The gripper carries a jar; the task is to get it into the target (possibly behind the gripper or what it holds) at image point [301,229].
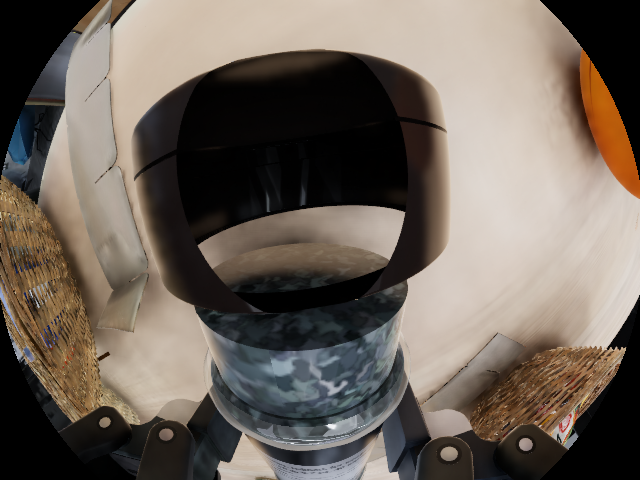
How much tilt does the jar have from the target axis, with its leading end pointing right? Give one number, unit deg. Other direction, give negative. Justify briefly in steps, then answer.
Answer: Leading end at [299, 275]
50 mm back along its center line: [312, 409]
If it were straight, that would be at [327, 406]
The difference has a component of 15.3 px left
At about 3.08 px/mm, that's 15.3 / 3.08 = 5.0 mm
Its tail end leans asin(5.0 / 50) = 6° that way, so its leading end points right
Answer: 6
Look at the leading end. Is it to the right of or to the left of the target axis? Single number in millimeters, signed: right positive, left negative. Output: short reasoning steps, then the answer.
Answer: Leading end at [299, 275], target at [301, 229]
Gap along the axis ≈ 9.1 mm
Pushed straight in, it lands at [291, 230]
Its miss has a component of 10.4 px left
Scale that way ≈ 5.52 px/mm
Offset = 10.4 / 5.52 = 1.9 mm
Answer: -1.9
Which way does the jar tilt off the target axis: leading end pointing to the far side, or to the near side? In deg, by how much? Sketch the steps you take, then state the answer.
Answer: Leading end at [299, 275]
50 mm back along its center line: [312, 409]
If it were straight, that would be at [327, 406]
The difference has a component of 1.5 px to the near side
At about 2.45 px/mm, that's 1.5 / 2.45 = 0.6 mm
Its tail end leans asin(0.6 / 50) = 1° that way, so its leading end points to the far side
Answer: Far side, 1°
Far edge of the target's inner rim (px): [296, 210]
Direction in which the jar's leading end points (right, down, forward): [-0.03, -0.96, -0.29]
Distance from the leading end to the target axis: 1.9 mm
